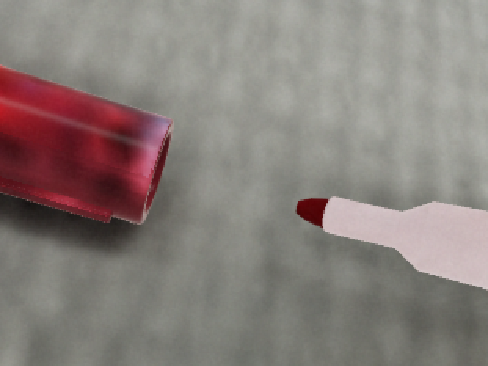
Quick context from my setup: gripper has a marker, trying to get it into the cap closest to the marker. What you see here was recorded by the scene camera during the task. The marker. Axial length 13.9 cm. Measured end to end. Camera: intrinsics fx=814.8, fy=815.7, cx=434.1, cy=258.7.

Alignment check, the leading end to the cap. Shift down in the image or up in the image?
Down
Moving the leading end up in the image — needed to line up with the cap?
No
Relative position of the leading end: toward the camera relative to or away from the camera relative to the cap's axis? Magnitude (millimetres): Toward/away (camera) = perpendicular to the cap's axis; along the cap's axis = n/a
Can't tell exactly from this view: somewhere between 5.0 mm toward and 7.0 mm away. A closer look or another angle would help.
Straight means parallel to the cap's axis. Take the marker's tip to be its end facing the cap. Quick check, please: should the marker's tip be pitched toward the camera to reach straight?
Yes
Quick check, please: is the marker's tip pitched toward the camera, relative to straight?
No
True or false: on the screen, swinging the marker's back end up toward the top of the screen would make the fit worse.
True
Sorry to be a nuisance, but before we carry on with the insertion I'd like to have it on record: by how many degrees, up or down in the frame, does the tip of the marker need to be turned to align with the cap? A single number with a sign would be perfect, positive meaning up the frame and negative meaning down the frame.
+4°
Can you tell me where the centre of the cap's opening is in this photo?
(158, 172)
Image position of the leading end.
(298, 207)
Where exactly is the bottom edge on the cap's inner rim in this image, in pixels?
(146, 212)
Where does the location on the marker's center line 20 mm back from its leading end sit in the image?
(433, 237)
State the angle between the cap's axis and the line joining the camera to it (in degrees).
86°
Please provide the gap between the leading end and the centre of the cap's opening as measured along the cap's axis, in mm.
19.7 mm
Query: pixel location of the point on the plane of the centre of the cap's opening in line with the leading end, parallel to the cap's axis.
(158, 164)
